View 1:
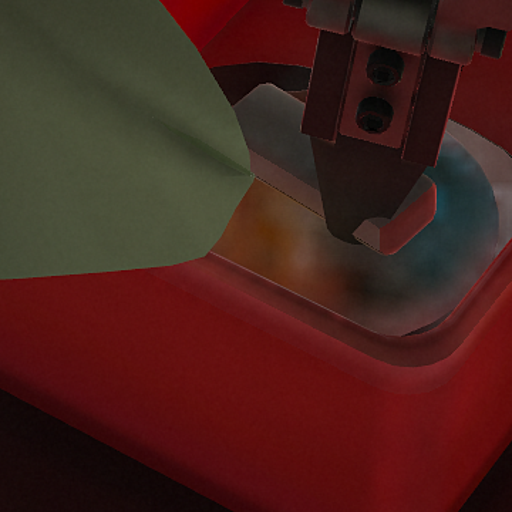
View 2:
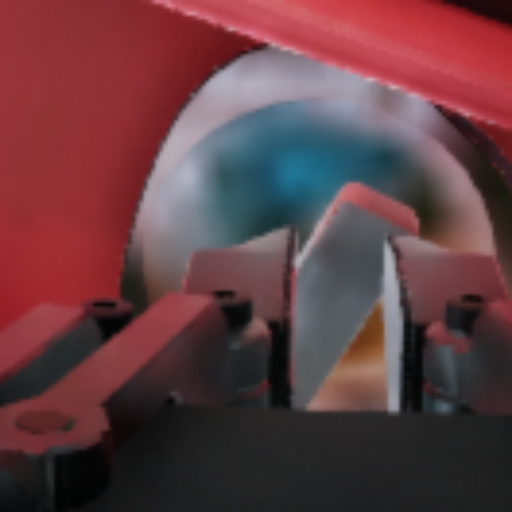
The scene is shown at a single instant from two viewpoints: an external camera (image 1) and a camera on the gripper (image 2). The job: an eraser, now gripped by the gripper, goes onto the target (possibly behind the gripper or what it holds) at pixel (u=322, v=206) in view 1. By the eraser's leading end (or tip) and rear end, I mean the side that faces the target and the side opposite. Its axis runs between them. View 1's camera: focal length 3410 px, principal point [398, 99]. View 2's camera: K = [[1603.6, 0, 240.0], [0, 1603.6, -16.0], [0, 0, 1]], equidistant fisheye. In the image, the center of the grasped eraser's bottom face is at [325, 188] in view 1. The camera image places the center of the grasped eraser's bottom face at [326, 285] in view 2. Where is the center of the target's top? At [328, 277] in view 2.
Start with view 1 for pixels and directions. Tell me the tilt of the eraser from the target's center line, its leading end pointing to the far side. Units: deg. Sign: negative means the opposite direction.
-1
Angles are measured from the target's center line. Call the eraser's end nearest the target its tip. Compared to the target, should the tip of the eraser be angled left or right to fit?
Left.
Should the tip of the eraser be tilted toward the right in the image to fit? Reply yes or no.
no
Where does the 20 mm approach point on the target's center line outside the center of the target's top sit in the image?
[328, 116]
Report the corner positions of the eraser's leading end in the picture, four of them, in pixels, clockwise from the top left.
[213, 157], [264, 115], [439, 220], [389, 264]
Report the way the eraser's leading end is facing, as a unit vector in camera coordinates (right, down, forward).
[-0.01, 0.71, 0.70]
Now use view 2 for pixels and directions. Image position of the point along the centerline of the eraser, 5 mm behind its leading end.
[325, 300]
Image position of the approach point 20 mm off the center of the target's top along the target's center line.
[326, 334]
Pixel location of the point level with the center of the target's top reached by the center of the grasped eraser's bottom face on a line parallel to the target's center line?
[326, 275]
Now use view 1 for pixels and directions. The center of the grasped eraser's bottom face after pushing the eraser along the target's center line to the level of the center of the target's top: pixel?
[324, 204]
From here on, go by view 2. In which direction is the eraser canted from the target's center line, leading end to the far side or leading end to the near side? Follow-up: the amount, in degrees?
3 deg to the near side
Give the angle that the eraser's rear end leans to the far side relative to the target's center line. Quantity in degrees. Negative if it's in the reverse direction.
3
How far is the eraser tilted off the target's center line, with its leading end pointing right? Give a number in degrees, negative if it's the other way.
0
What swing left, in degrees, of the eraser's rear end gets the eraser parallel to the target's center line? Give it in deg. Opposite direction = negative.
0
